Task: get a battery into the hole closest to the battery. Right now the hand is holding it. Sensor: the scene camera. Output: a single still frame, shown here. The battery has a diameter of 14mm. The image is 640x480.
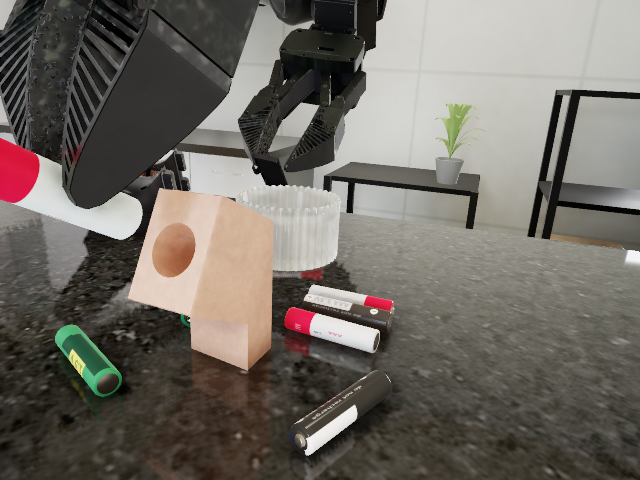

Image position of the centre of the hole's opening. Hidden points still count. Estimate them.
[173, 249]
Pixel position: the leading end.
[126, 218]
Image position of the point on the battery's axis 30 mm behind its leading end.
[37, 183]
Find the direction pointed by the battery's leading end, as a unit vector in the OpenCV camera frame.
[0.43, 0.27, 0.86]
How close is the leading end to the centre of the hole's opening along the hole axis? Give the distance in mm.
19.4 mm
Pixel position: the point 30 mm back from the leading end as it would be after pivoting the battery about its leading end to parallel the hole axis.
[36, 188]
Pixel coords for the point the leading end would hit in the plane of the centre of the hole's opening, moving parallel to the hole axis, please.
[169, 233]
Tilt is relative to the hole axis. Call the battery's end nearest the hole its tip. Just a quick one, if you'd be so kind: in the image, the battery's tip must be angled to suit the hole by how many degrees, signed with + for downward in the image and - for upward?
-2°
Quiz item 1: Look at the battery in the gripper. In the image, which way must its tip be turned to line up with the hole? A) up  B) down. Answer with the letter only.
A
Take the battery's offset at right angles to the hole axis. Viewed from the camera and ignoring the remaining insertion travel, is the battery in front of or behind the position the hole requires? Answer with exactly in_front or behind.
behind
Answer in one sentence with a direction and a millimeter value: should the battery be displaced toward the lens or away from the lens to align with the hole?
It should be displaced 4.1 mm toward the lens.
